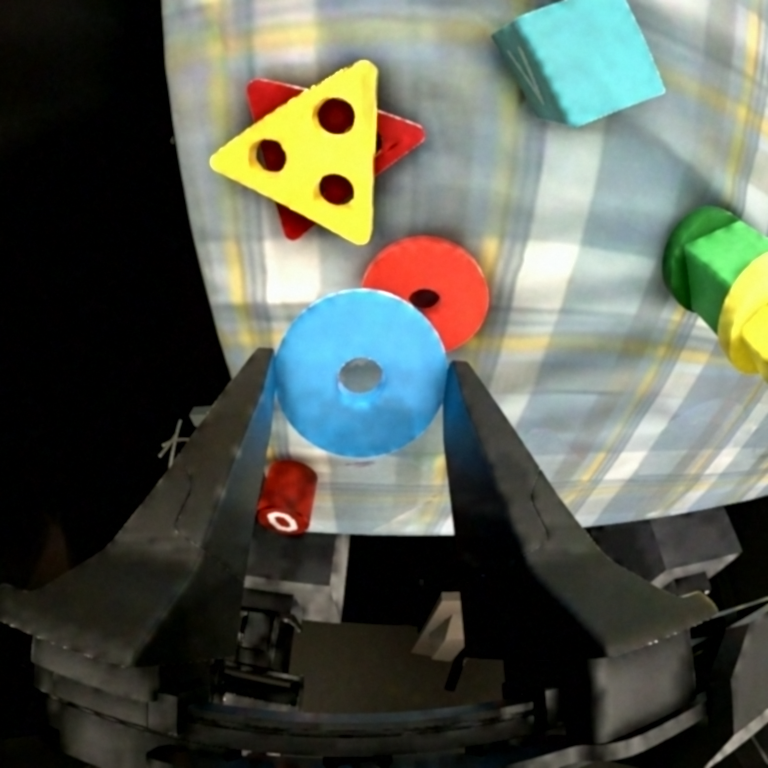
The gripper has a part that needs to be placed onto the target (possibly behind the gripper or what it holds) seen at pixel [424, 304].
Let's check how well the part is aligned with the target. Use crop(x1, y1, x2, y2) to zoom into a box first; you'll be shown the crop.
crop(130, 210, 480, 560)
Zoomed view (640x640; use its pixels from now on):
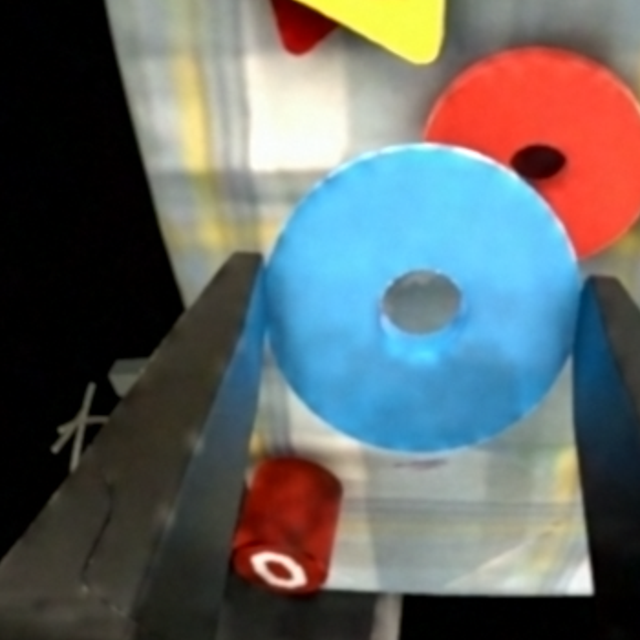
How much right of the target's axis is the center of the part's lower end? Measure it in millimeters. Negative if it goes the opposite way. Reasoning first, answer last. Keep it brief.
Leading end at (421, 295), target at (538, 172)
Gap along the axis ≈ 37.2 mm
Pushed straight on, it lands at (439, 169)
Its miss has a component of 98.8 px left
Scale that way ≈ 5.39 px/mm
Offset = 98.8 / 5.39 = 18.3 mm
=> -18.3
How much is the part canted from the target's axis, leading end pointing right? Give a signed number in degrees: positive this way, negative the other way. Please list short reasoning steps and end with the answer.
Leading end at (421, 295)
10 mm back along its center line: (423, 317)
If it were straight, that would be at (414, 342)
The difference has a component of 9.5 px right
At about 7.45 px/mm, that's 9.5 / 7.45 = 1.3 mm
Its back end leans asin(1.3 / 10) = 7° that way, so its leading end points left
=> -7
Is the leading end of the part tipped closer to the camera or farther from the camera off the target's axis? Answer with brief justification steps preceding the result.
If it were straight, the part would be seen about 40° from end-on
It's seen about 17° from end-on
Its back end leans 40 - 17 = 23° closer to the camera, so its leading end points farther from the camera
=> farther
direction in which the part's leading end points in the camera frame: [-0.09, -0.32, 0.94]
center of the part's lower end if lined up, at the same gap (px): (547, 299)
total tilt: 24 deg
